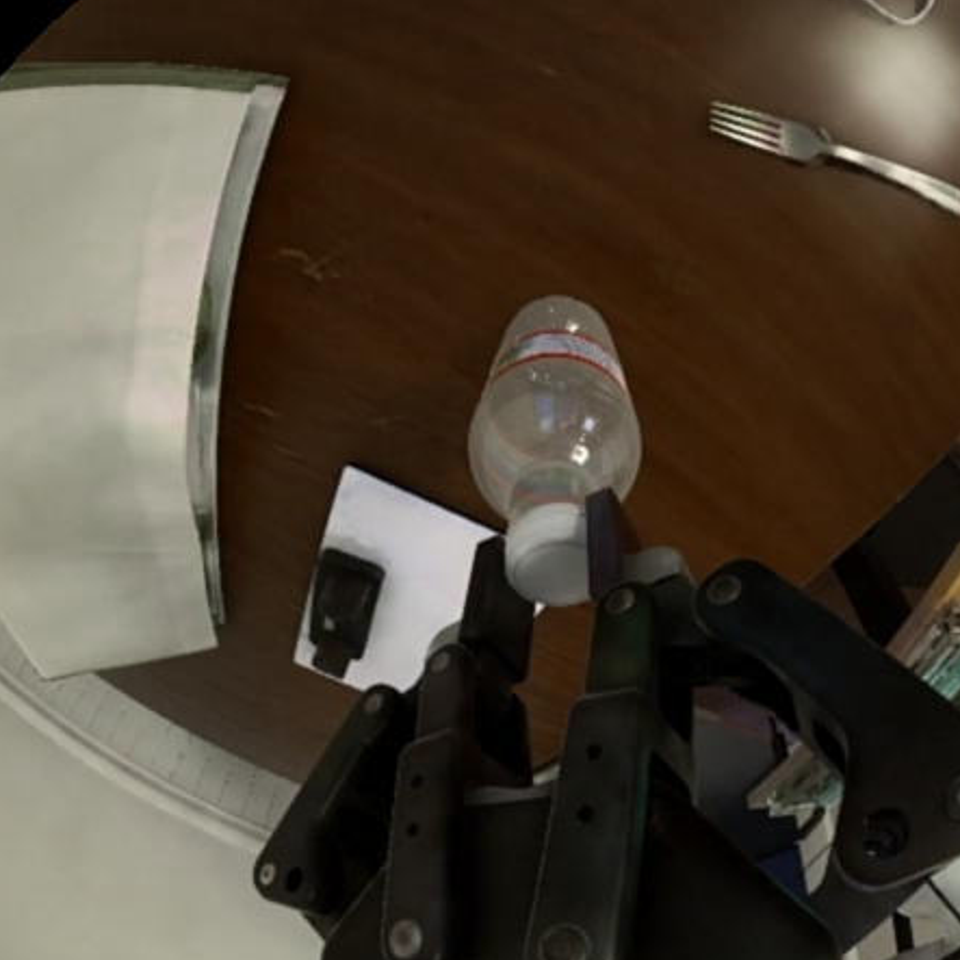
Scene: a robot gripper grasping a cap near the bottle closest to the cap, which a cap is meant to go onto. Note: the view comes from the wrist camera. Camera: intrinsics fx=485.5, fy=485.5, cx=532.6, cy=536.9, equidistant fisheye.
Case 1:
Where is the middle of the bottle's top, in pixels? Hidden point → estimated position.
(551, 525)
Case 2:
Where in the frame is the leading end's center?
(558, 542)
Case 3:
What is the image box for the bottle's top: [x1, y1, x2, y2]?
[508, 488, 595, 558]
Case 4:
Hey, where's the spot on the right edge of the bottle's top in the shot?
(595, 526)
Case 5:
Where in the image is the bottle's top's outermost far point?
(550, 558)
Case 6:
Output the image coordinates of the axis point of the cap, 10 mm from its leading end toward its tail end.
(560, 570)
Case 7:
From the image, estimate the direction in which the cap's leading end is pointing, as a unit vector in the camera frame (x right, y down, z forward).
[-0.01, -0.71, 0.71]
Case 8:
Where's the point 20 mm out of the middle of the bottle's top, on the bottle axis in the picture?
(549, 573)
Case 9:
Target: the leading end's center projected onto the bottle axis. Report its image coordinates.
(551, 543)
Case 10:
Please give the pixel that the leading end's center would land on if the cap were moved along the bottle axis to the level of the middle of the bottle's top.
(558, 524)
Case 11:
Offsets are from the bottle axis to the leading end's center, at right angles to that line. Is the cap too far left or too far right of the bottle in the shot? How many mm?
Right, 2.0 mm
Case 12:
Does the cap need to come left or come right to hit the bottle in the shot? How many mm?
Left, 2.0 mm
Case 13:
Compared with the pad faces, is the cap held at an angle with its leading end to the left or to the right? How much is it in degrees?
0°
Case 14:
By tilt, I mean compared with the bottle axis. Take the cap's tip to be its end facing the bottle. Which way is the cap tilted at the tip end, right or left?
Left
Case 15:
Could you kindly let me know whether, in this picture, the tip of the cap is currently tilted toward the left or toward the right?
The tip is tilted toward the left.
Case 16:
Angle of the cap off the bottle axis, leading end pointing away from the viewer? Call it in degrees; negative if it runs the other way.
-7
